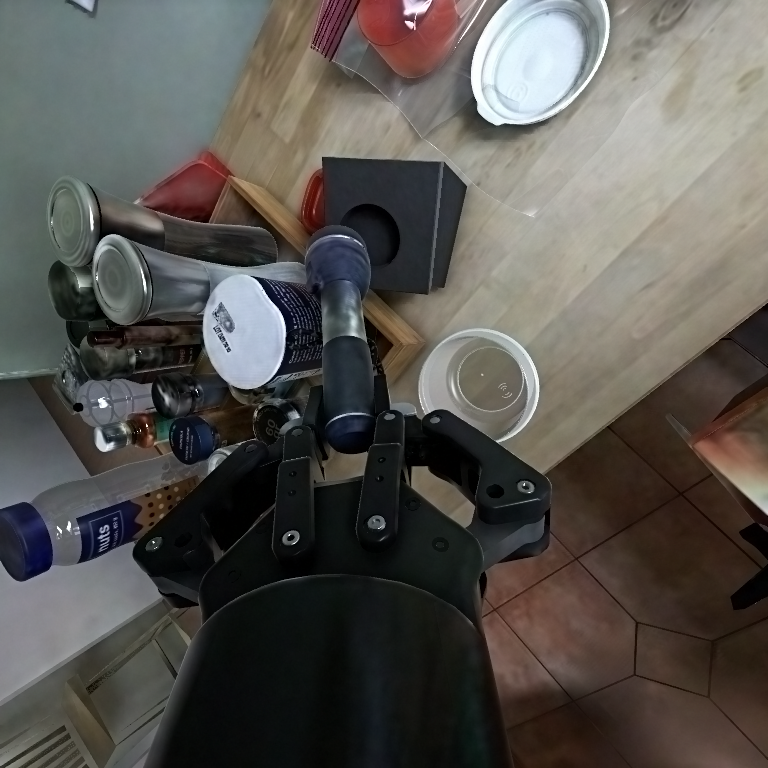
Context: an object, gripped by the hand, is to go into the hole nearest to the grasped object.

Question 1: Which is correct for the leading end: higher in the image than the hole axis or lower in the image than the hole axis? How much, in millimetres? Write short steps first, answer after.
Leading end at (336, 252), hole at (368, 238)
Gap along the axis ≈ 40.7 mm
Pushed straight in, it lands at (352, 241)
Its miss has a component of 3.5 px toward the bottom of the picture
Scale that way ≈ 1.34 px/mm
Offset = 3.5 / 1.34 = 2.6 mm
Answer: 2.6 mm lower
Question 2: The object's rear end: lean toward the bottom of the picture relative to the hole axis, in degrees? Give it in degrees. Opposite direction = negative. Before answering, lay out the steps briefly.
Leading end at (336, 252)
50 mm back along its center line: (340, 299)
If it were straight, that would be at (310, 271)
The difference has a component of 30.1 px toward the bottom of the picture
At about 1.63 px/mm, that's 30.1 / 1.63 = 18.5 mm
Its rear end leans asin(18.5 / 50) = 22° that way, so its leading end points toward the top of the picture
Answer: +22
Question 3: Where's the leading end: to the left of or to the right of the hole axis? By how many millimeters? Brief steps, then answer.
Leading end at (336, 252), hole at (368, 238)
Gap along the axis ≈ 40.7 mm
Pushed straight in, it lands at (352, 241)
Its miss has a component of 15.8 px left
Scale that way ≈ 1.24 px/mm
Offset = 15.8 / 1.24 = 12.7 mm
Answer: 12.7 mm left
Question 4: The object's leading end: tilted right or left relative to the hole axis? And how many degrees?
18° left
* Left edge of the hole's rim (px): (337, 237)
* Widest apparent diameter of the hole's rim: 68 px
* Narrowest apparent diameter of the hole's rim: 61 px
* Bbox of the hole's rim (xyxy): [338, 203, 399, 270]
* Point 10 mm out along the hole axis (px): (365, 241)
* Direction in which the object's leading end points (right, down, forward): [-0.12, -0.79, 0.60]
